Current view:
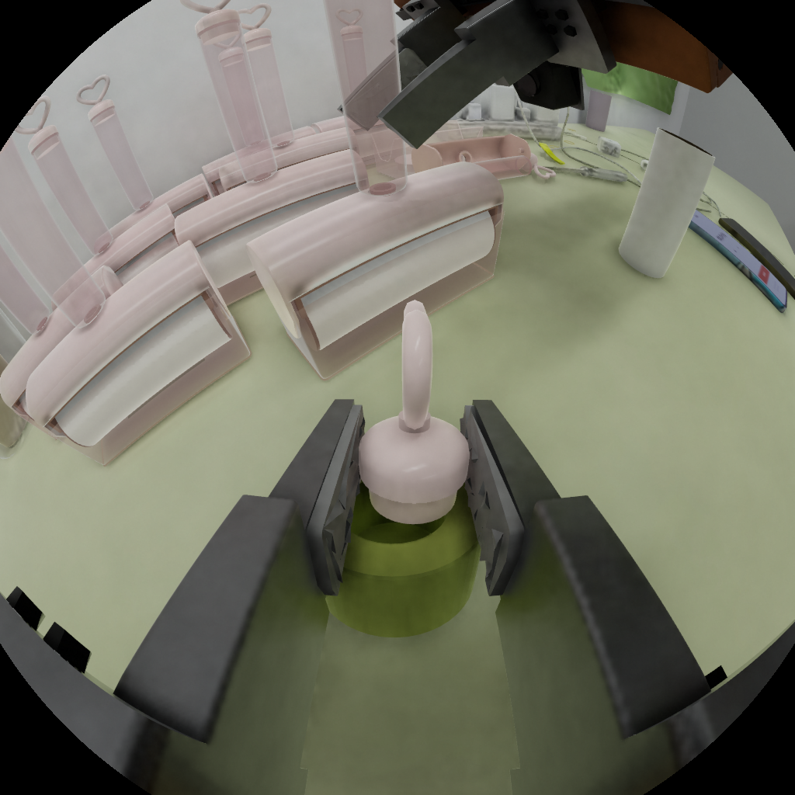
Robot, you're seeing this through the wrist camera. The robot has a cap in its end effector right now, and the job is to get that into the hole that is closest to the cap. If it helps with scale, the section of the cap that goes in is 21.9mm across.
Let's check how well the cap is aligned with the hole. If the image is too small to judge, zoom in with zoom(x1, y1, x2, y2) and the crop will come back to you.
zoom(270, 270, 630, 630)
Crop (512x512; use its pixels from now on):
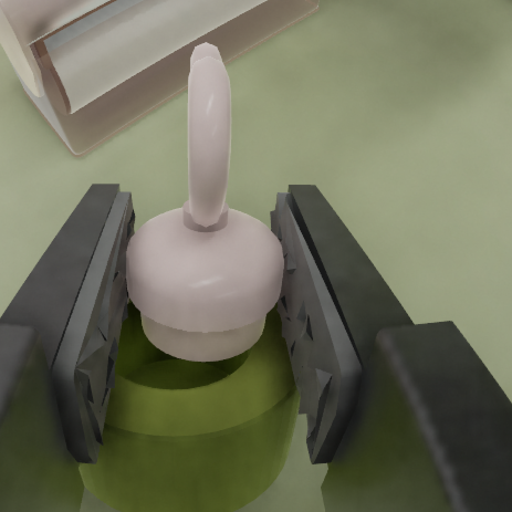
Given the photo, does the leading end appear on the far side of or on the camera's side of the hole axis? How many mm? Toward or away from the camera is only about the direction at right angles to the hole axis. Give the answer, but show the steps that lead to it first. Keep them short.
Leading end at (203, 318), hole at (175, 335)
Gap along the axis ≈ 1.2 mm
Pushed straight in, it lands at (203, 324)
Its miss has a component of 10.5 px away from the camera
Scale that way ≈ 4.0 px/mm
Offset = 10.5 / 4.0 = 2.6 mm
Answer: 2.6 mm to the far side
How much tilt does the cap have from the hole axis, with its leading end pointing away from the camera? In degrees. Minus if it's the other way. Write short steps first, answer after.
If it were straight, the cap would be seen about 54° from end-on
It's seen about 50° from end-on
Its back end leans 54 - 50 = 4° towards the camera, so its leading end points away from the camera
Answer: 4
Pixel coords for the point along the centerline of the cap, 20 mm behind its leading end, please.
(205, 199)
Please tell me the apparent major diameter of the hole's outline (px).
155
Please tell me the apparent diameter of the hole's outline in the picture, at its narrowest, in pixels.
96
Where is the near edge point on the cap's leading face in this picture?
(204, 362)
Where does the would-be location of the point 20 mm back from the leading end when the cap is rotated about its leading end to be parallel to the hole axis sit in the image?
(204, 195)
